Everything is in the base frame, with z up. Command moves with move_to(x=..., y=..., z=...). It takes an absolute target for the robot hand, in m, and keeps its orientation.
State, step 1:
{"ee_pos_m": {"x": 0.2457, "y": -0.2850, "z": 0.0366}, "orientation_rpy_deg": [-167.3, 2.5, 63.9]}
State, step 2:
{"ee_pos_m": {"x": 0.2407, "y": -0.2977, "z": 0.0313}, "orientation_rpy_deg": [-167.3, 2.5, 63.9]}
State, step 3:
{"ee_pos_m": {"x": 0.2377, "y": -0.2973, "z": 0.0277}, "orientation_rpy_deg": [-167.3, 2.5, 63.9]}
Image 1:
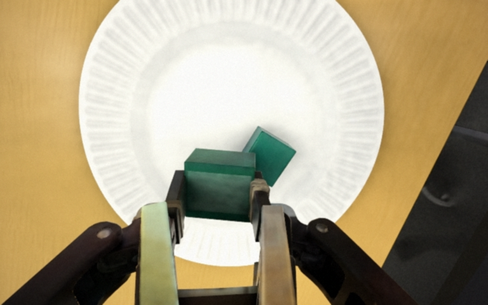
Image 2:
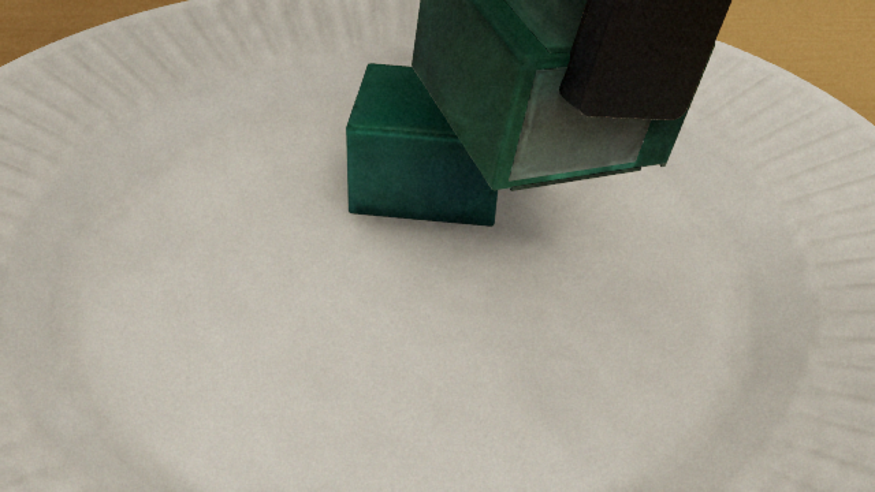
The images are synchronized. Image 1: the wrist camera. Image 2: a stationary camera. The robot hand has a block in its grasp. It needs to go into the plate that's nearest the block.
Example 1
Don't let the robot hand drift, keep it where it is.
move_to(x=0.2377, y=-0.2973, z=0.0277)

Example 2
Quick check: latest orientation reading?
[-167.3, 2.5, 63.9]
